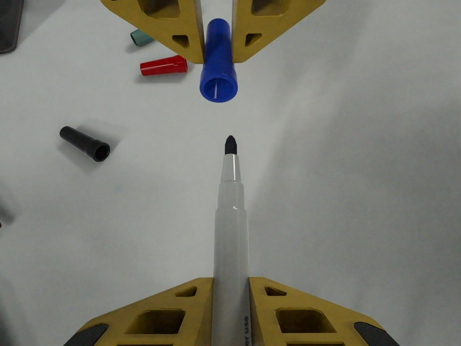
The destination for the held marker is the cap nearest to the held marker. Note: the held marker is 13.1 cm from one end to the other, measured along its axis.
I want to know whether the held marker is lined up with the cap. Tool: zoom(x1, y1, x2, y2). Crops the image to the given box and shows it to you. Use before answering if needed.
zoom(170, 30, 340, 200)
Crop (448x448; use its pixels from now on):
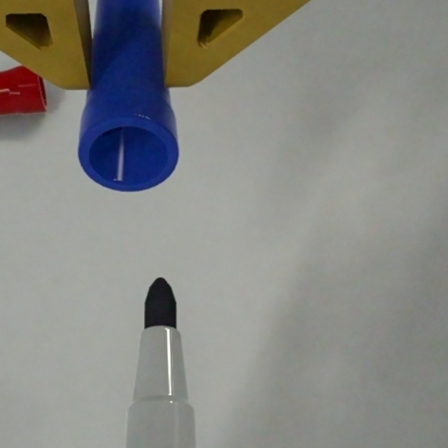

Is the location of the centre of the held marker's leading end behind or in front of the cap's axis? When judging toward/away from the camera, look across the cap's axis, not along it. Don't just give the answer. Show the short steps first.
Leading end at (160, 278), cap at (128, 157)
Gap along the axis ≈ 11.6 mm
Pushed straight in, it lands at (158, 216)
Its miss has a component of 58.8 px away from the viewer
Scale that way ≈ 4.91 px/mm
Offset = 58.8 / 4.91 = 12.0 mm
Answer: behind

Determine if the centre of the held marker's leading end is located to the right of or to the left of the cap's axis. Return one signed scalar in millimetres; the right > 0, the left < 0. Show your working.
Leading end at (160, 278), cap at (128, 157)
Gap along the axis ≈ 11.6 mm
Pushed straight in, it lands at (158, 216)
Its miss has a component of 28.9 px to the right
Scale that way ≈ 6.96 px/mm
Offset = 28.9 / 6.96 = 4.2 mm
Answer: 4.2

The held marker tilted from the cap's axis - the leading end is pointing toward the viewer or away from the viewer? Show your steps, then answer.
If it were straight, the held marker would be seen about 53° from end-on
It's seen about 62° from end-on
Its rear end leans 62 - 53 = 9° away from the viewer, so its leading end points toward the viewer
Answer: toward
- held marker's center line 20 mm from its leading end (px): (160, 411)
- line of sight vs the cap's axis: 45°
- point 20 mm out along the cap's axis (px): (129, 275)
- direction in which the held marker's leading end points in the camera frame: [0.00, -0.94, 0.35]
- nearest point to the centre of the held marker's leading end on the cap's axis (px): (128, 223)
